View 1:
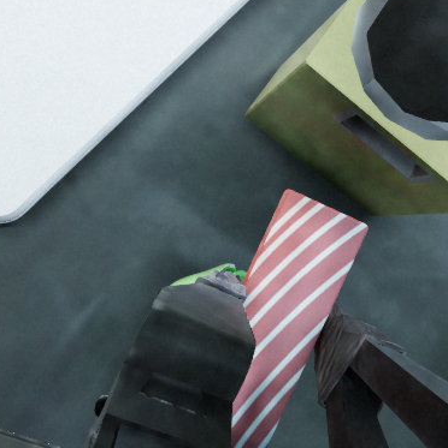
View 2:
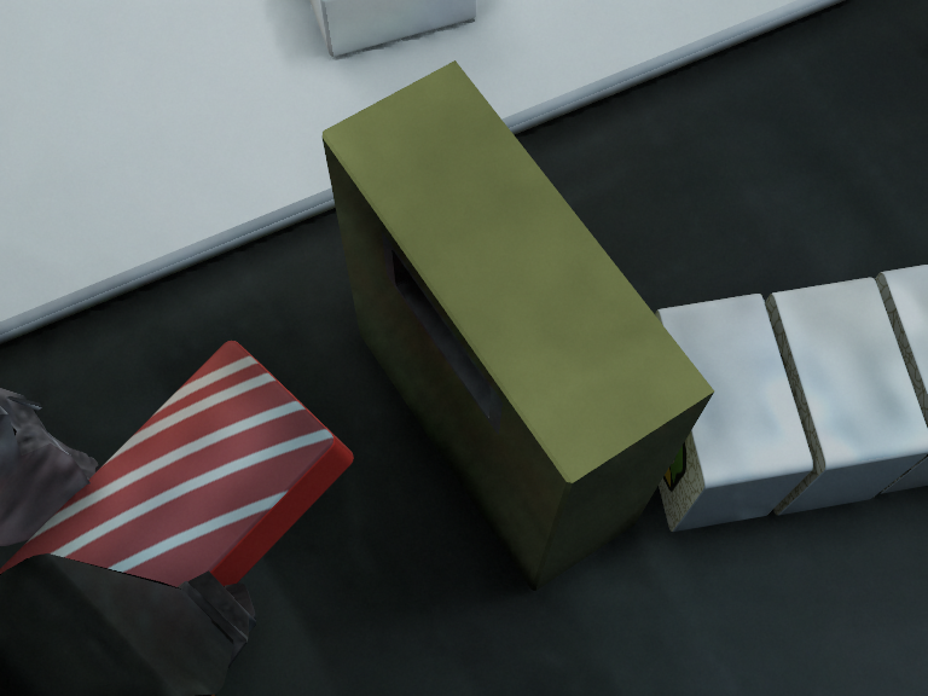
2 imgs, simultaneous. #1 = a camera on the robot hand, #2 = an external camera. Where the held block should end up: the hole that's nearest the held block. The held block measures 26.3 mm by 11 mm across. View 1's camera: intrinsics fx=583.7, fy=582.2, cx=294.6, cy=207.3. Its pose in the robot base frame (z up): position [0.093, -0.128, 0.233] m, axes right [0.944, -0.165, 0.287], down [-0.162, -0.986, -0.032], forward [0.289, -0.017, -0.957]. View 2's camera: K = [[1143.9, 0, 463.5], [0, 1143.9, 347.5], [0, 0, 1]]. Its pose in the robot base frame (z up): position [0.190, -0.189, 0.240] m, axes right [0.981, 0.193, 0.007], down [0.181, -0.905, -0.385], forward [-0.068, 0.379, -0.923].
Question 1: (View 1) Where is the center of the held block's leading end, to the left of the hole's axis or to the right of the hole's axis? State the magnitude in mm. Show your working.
Leading end at [327, 206], hole at [383, 148]
Gap along the axis ≈ 25.2 mm
Pushed straight in, it lands at [372, 140]
Its miss has a component of 13.7 px left
Scale that way ≈ 3.26 px/mm
Offset = 13.7 / 3.26 = 4.2 mm
Final answer: 4.2 mm left
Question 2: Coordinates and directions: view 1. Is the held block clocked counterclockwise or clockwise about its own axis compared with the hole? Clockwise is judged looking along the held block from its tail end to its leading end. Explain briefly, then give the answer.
Across its leading end, its midline runs from [287, 188] to [366, 224]
Matched to the hole, that would run from [288, 188] to [364, 223]
So it's rolled about 7° counterclockwise
Final answer: counterclockwise
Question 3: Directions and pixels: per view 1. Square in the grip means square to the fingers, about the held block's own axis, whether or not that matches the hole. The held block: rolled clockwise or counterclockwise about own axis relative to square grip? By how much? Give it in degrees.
6 deg counterclockwise
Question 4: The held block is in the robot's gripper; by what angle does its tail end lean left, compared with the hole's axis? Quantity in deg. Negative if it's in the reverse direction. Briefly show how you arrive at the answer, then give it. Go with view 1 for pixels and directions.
Leading end at [327, 206]
50 mm back along its center line: [257, 356]
If it were straight, that would be at [230, 348]
The difference has a component of 28.0 px right
At about 3.43 px/mm, that's 28.0 / 3.43 = 8.2 mm
Its tail end leans asin(8.2 / 50) = 9° that way, so its leading end points left
Final answer: -9
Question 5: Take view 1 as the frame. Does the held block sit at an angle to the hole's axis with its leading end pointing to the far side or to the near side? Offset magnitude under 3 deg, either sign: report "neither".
near side
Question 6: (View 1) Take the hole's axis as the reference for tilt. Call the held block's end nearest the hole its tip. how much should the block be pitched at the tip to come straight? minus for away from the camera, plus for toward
-13°
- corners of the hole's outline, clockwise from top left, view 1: [339, 122], [356, 114], [429, 174], [407, 178]
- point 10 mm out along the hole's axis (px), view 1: [366, 173]
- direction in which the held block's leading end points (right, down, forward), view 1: [0.42, -0.91, -0.02]
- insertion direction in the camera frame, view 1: [0.56, -0.80, 0.20]
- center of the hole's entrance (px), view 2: [440, 334]
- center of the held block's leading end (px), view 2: [294, 396]
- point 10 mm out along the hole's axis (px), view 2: [388, 365]
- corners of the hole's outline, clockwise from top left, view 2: [391, 248], [491, 389], [488, 418], [395, 285]
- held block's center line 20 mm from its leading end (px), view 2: [205, 488]
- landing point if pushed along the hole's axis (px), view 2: [427, 318]
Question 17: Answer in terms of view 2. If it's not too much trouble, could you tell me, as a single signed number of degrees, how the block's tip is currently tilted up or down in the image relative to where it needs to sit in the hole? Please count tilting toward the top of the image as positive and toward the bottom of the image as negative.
+15°
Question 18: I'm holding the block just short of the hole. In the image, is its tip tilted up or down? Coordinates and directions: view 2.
Up
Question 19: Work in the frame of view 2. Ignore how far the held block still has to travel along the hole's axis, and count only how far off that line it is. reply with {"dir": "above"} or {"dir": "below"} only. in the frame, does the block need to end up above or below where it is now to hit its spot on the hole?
{"dir": "below"}
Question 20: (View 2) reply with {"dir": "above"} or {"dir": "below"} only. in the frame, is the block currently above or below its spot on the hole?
{"dir": "above"}
